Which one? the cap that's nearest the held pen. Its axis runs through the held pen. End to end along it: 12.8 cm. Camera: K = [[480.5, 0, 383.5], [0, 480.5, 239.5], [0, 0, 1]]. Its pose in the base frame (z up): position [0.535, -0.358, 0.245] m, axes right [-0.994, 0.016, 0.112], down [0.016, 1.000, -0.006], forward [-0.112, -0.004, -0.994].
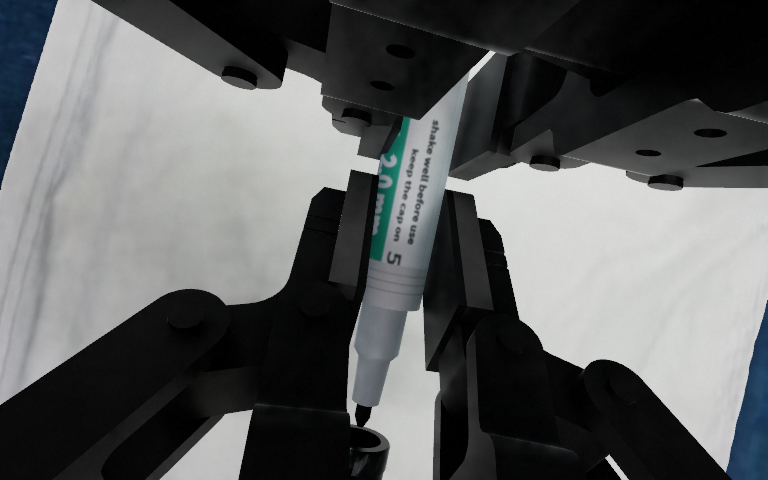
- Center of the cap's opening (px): [357, 437]
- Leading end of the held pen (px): [360, 426]
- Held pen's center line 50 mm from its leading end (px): [401, 226]
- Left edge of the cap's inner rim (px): [333, 431]
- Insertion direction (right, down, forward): [-0.21, 0.98, -0.03]
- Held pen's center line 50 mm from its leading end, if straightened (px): [402, 226]
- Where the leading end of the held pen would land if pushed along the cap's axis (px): [358, 434]

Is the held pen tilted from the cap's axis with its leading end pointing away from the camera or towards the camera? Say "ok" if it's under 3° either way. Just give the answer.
Away

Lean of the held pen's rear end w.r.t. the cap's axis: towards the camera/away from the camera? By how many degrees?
Towards, 5.5°

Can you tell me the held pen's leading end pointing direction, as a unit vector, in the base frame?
[0.21, 0.97, -0.10]

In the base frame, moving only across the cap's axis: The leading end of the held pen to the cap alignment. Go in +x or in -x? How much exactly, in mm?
+x, 0.3 mm

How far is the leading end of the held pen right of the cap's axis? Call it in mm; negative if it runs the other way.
0.1

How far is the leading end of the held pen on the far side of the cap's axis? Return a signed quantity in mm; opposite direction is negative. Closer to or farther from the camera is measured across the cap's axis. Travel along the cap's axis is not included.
1.6

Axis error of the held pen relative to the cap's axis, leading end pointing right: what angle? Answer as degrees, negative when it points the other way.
0.2

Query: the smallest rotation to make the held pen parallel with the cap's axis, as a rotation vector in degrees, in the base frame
[5, -1, -1]

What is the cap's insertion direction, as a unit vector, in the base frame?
[0.22, 0.97, 0.00]
